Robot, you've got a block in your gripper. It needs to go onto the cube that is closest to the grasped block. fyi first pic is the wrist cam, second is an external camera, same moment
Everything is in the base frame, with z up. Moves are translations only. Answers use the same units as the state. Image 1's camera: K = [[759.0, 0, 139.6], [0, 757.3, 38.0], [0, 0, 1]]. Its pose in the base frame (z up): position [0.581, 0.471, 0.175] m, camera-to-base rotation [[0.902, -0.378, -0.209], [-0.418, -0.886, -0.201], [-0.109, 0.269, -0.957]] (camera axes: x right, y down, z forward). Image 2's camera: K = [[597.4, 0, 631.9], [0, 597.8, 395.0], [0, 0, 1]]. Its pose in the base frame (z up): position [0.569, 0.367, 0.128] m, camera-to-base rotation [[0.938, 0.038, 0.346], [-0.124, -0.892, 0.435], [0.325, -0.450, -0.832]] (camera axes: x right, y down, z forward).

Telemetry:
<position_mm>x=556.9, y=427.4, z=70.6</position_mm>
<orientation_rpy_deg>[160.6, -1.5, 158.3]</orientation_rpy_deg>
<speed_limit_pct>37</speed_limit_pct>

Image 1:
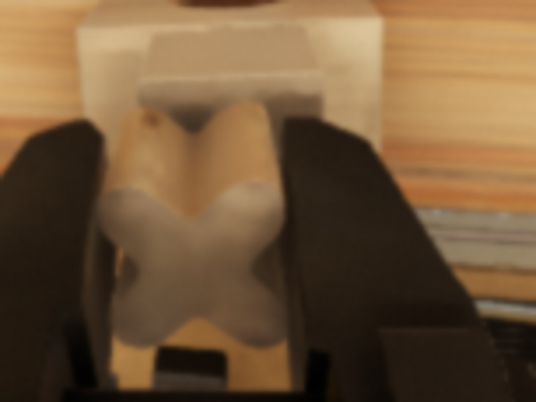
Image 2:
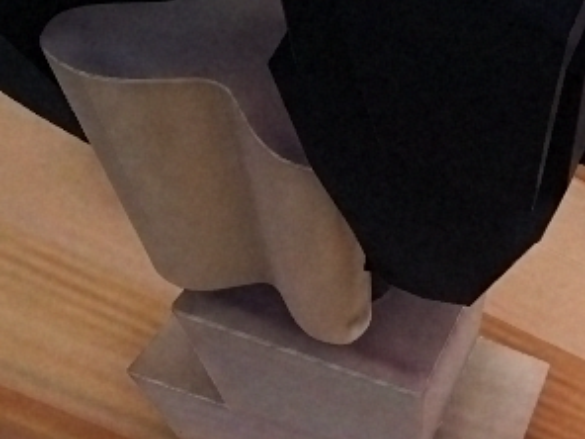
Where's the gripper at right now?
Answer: x=556.9, y=427.4, z=70.6
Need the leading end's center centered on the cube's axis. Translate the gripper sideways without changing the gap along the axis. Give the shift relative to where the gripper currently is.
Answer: x=5.9, y=-0.9, z=0.0
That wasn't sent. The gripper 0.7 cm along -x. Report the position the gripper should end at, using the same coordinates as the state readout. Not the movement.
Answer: x=549.9, y=427.4, z=70.6
